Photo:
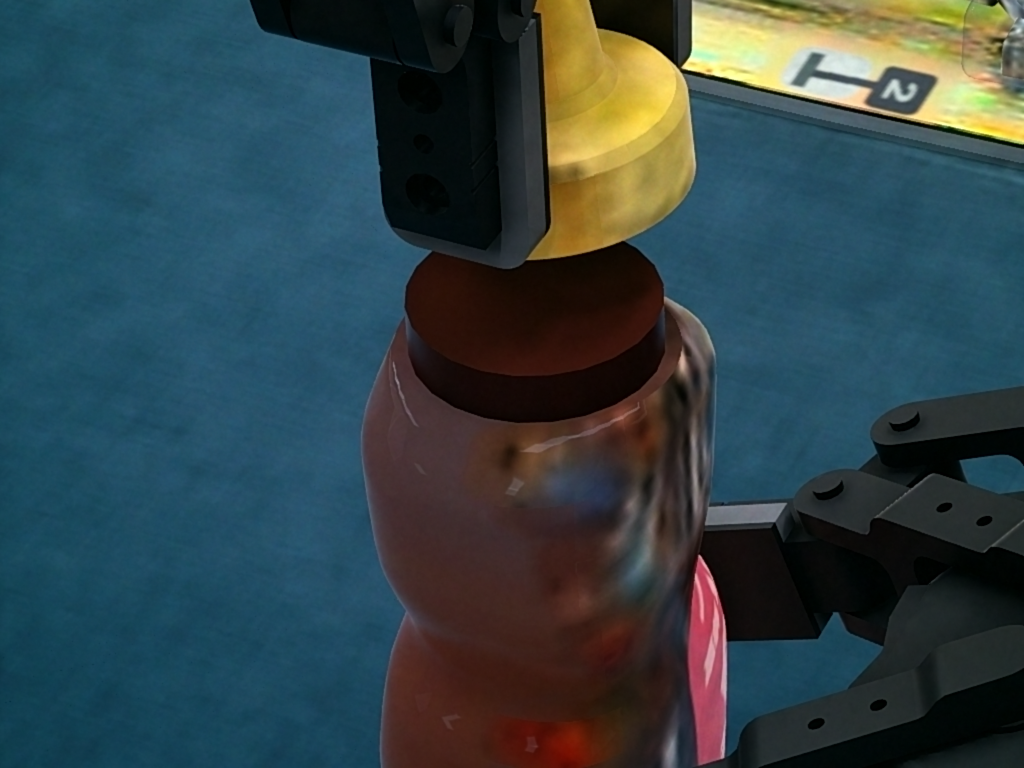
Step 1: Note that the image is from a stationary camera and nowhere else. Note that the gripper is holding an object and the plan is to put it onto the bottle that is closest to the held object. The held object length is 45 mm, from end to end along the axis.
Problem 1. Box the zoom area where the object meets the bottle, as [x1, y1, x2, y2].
[210, 0, 800, 590]
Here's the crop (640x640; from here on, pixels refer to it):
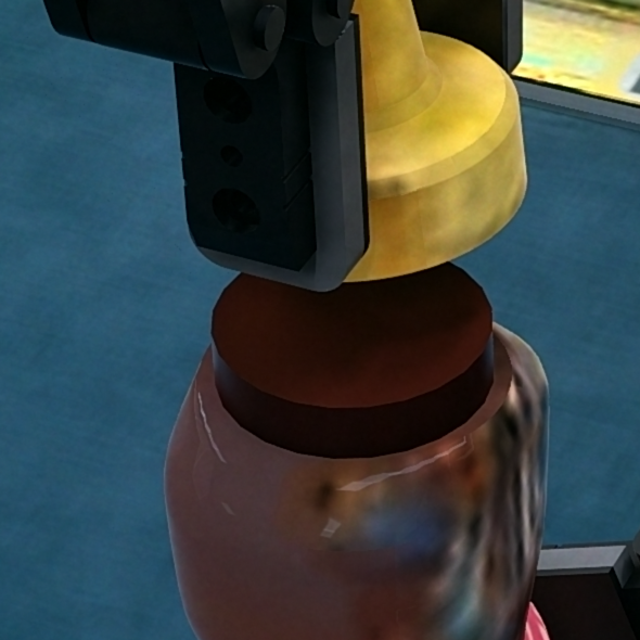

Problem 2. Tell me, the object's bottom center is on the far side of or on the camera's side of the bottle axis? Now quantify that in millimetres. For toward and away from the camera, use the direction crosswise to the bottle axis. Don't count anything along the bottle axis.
12 mm to the far side

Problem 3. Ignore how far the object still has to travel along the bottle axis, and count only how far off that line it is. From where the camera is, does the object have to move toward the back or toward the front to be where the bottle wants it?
front

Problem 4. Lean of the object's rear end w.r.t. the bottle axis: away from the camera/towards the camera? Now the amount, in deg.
3° away

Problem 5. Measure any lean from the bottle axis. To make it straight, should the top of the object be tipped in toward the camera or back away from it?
It should be tipped 3 degrees in toward the camera.

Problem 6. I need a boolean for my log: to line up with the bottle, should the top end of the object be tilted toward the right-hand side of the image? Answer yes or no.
yes

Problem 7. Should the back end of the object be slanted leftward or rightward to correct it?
It should be slanted rightward.

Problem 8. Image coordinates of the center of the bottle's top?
(351, 319)

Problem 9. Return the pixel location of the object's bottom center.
(366, 197)

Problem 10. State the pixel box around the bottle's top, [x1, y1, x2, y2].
[211, 236, 492, 407]

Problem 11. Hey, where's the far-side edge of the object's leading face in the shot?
(363, 114)

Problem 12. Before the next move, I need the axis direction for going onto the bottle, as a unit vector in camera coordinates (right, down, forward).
[0.04, 0.78, 0.62]

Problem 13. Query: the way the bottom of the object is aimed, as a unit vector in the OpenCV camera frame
[0.09, 0.81, 0.59]

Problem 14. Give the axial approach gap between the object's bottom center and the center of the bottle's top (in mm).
11

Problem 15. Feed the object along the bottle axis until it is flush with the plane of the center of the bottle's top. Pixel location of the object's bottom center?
(369, 265)
